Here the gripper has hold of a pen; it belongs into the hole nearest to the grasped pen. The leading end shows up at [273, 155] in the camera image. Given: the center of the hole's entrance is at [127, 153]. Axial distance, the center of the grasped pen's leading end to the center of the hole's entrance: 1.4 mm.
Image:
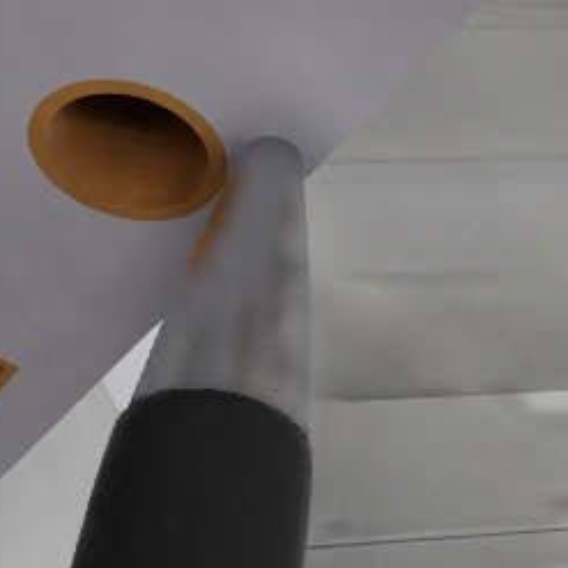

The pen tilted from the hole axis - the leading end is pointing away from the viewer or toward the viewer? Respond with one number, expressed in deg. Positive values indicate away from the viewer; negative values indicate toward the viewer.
-4
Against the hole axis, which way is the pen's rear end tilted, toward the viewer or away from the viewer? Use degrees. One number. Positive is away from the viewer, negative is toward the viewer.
+4
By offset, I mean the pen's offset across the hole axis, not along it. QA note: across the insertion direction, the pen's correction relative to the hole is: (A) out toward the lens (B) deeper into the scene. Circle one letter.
B
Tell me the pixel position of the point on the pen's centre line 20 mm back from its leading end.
[208, 469]
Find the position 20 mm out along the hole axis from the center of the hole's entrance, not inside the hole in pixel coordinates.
[42, 438]
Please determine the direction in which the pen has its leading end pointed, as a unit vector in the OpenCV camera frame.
[0.12, -0.79, 0.60]
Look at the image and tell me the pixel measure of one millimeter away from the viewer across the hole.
11.4
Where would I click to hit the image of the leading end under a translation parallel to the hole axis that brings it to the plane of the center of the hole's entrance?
[277, 137]
